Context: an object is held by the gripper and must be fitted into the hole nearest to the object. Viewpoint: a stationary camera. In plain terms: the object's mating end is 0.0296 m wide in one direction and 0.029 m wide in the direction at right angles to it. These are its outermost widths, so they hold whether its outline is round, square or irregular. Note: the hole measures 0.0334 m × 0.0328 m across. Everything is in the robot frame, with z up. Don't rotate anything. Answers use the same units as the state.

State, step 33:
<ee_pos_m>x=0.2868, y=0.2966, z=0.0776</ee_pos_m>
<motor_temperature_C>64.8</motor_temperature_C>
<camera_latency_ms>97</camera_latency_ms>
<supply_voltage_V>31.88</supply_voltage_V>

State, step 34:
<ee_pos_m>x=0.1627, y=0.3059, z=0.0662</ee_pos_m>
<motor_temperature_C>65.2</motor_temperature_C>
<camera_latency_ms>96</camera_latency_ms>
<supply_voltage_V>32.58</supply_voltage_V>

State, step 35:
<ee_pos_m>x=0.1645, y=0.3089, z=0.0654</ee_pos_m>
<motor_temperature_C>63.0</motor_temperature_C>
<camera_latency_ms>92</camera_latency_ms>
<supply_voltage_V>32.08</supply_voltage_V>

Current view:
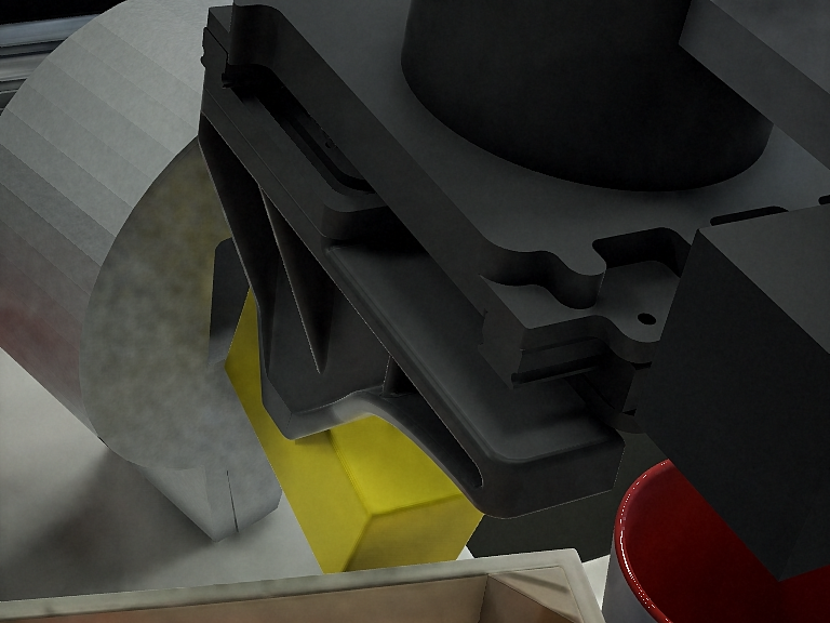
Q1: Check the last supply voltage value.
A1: 32.08 V
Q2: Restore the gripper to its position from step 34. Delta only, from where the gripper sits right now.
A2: x=-0.0018, y=-0.0030, z=0.0008
